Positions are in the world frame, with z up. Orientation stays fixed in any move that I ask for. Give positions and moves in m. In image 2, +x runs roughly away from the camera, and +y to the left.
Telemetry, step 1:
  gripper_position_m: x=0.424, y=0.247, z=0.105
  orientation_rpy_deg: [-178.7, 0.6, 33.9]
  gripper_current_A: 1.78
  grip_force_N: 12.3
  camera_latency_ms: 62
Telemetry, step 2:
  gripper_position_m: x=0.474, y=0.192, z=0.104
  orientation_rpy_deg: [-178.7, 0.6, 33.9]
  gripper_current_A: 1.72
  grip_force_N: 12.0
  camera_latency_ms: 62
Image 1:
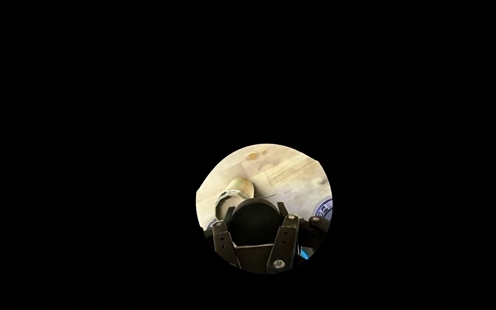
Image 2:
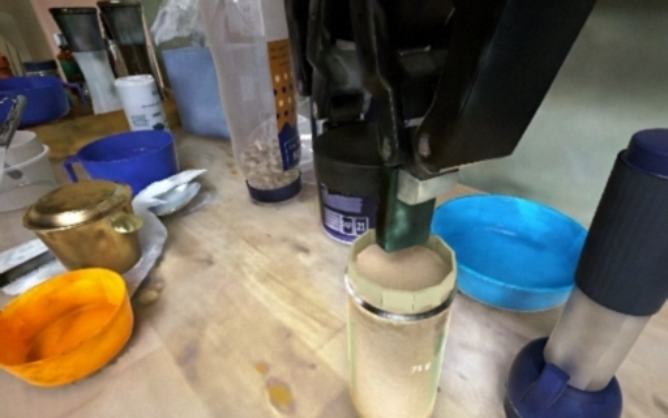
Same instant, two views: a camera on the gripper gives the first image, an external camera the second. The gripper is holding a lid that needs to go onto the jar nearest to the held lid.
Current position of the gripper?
x=0.474, y=0.192, z=0.104
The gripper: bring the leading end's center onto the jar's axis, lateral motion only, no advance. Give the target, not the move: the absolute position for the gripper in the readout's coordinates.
x=0.450, y=0.177, z=0.104
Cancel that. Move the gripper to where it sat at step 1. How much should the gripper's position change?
x=-0.050, y=0.055, z=0.001
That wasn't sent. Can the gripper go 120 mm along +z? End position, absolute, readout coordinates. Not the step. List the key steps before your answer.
Now at x=0.474, y=0.192, z=0.104
Move by x=0.000, y=0.000, z=0.120
x: 0.474 + 0.000 = 0.474
y: 0.192 + 0.000 = 0.192
z: 0.104 + 0.120 = 0.224
So: x=0.474, y=0.192, z=0.224
